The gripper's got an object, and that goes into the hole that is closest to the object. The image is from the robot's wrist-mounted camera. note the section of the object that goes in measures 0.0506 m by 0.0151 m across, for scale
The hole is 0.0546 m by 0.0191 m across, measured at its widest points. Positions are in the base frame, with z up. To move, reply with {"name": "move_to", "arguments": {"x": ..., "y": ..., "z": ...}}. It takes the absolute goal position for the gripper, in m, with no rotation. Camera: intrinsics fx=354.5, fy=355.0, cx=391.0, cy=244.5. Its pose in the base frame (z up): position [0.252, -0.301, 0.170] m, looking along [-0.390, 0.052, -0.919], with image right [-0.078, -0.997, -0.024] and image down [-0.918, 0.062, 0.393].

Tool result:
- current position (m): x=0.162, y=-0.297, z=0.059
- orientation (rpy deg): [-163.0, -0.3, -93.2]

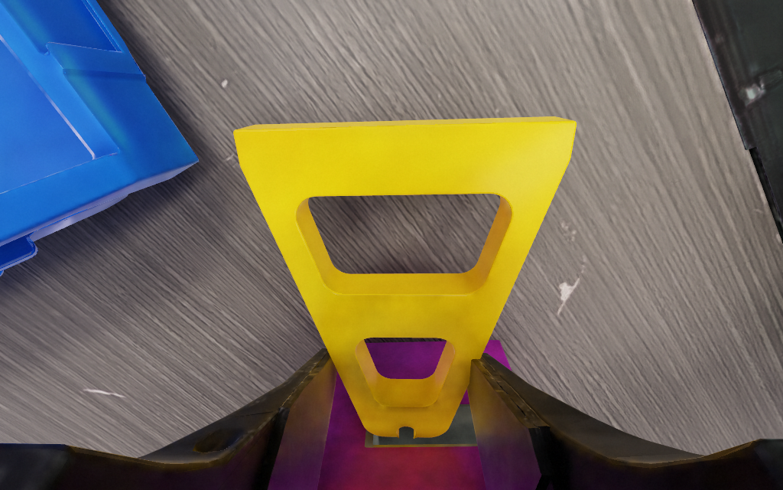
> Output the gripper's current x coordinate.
0.162
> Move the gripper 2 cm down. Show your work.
Now at x=0.162, y=-0.297, z=0.059
Move by x=0.000, y=0.000, z=-0.020
x: 0.162 + 0.000 = 0.162
y: -0.297 + 0.000 = -0.297
z: 0.059 - 0.020 = 0.039
Final answer: {"name": "move_to", "arguments": {"x": 0.162, "y": -0.297, "z": 0.039}}
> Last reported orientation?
[-163.0, -0.3, -93.2]
